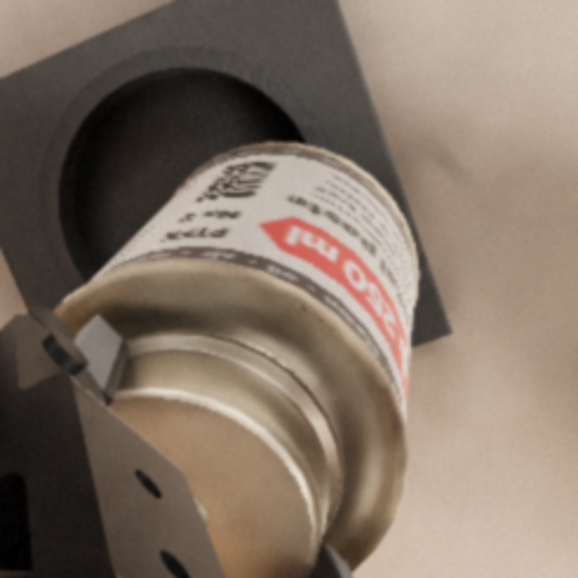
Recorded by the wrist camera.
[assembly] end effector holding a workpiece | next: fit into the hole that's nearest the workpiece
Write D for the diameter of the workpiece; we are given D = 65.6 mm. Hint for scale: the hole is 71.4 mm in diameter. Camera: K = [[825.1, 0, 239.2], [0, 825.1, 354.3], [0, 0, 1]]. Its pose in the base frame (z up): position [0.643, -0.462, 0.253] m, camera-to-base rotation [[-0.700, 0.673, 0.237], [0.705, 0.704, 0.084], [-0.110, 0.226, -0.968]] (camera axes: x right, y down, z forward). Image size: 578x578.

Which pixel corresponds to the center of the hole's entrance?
[187, 207]

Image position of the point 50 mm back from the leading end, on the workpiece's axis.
[239, 368]

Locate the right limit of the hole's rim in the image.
[321, 207]

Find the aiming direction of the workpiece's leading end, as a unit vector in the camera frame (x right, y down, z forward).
[0.21, -0.45, 0.87]

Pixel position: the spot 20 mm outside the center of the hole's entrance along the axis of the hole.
[173, 211]

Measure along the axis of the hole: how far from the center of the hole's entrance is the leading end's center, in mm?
Hard to tell when looking along the axis: probably 0 to 24 mm. A look from the side would help.

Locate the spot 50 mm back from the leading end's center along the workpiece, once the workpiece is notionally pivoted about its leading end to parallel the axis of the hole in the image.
[266, 310]

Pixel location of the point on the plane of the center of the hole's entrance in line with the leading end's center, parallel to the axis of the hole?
[286, 265]

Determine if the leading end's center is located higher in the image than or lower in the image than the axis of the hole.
Lower

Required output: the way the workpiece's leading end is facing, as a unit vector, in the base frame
[-0.24, -0.09, -0.97]

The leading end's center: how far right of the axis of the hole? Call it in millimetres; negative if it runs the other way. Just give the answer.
27.0

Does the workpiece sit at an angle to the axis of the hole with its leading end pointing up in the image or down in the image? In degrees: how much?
Up, 14°

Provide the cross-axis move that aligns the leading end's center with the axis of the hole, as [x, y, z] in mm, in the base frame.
[8.1, -30.0, 0.0]

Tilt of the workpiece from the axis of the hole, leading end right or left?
Right

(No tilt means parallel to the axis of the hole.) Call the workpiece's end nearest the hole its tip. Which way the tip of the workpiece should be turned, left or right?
It should be turned to the left.

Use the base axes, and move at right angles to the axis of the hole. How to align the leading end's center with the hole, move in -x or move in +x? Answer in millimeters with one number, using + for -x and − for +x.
-8.1
